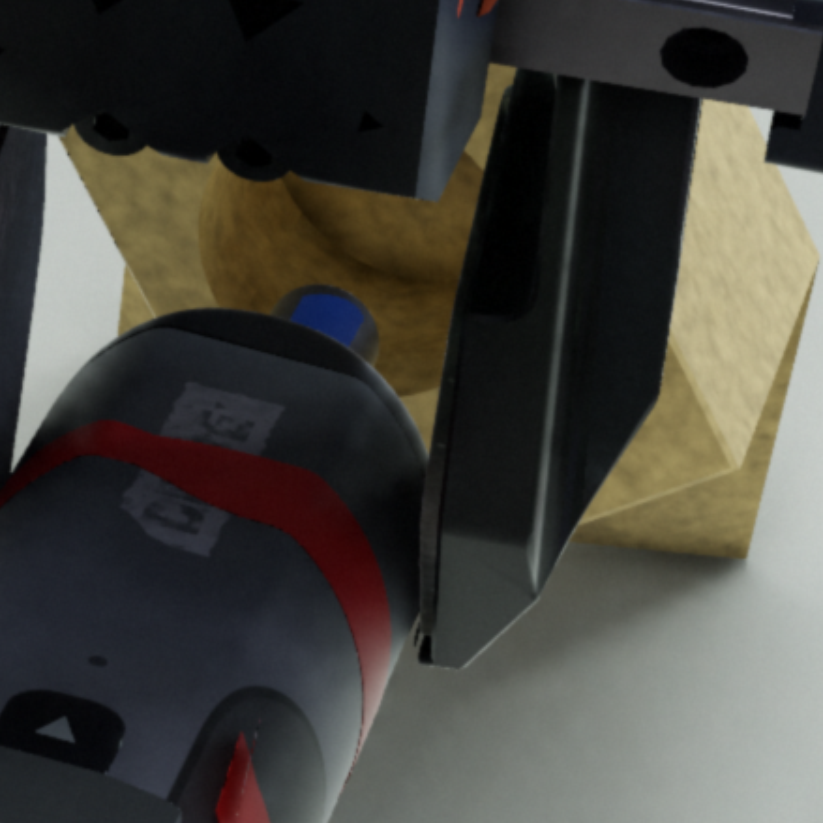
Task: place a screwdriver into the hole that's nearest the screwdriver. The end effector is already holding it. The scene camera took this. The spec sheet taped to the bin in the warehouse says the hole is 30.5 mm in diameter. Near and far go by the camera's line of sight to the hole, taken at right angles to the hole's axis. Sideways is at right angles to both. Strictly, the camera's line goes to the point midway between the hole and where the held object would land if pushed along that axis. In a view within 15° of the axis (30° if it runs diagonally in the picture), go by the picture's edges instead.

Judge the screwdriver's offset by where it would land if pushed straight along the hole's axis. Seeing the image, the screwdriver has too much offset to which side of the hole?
The right
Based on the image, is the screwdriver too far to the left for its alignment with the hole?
No
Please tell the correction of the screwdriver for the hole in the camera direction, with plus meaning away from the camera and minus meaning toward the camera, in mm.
+3 mm
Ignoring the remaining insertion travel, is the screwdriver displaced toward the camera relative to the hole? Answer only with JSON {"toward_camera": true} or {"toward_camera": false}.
{"toward_camera": true}
